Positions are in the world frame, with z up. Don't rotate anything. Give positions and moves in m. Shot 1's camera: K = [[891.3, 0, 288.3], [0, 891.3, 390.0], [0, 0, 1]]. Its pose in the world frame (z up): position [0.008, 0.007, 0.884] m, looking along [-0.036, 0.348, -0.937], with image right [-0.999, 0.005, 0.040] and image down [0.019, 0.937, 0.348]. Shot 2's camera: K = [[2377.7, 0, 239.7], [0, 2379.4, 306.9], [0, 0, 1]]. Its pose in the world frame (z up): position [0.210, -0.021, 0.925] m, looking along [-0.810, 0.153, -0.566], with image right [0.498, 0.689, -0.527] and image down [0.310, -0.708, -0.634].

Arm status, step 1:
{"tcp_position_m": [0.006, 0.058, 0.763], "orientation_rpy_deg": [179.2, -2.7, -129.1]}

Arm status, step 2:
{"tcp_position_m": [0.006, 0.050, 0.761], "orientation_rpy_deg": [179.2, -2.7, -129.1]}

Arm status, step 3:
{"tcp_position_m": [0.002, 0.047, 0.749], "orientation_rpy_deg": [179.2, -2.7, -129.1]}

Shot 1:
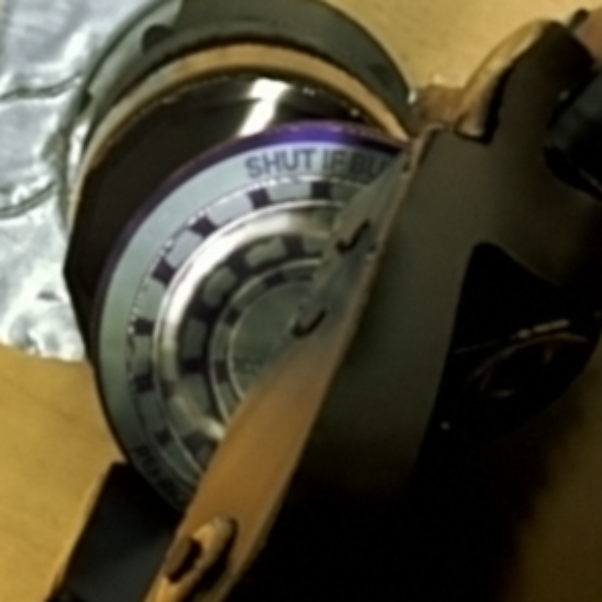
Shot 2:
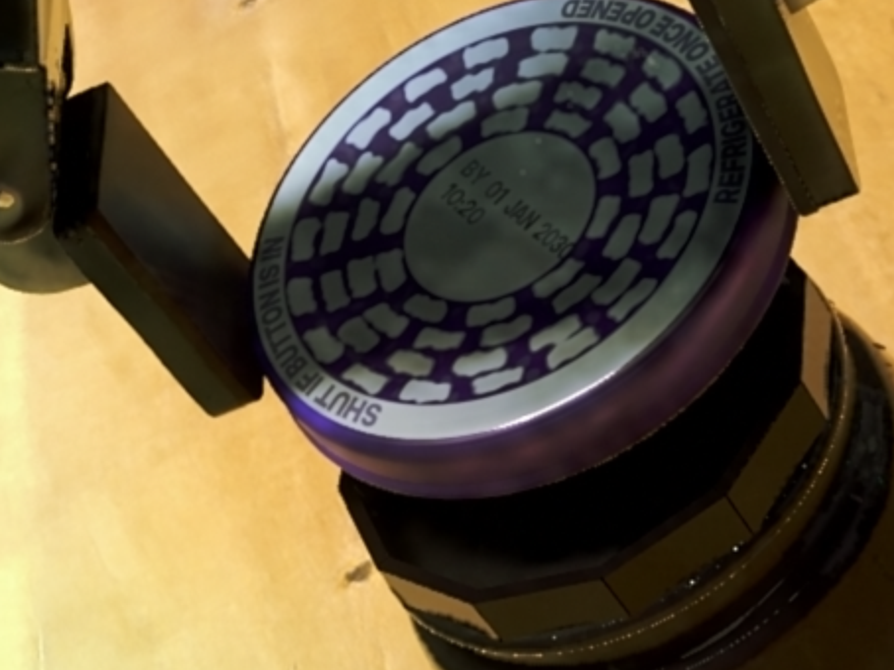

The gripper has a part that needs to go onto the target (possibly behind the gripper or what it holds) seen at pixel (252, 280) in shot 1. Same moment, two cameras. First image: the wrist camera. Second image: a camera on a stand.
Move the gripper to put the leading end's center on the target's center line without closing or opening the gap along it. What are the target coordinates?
[0.012, 0.038, 0.749]
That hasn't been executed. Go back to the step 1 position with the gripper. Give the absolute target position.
[0.006, 0.058, 0.763]
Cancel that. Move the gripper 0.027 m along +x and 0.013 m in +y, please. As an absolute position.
[0.029, 0.060, 0.749]
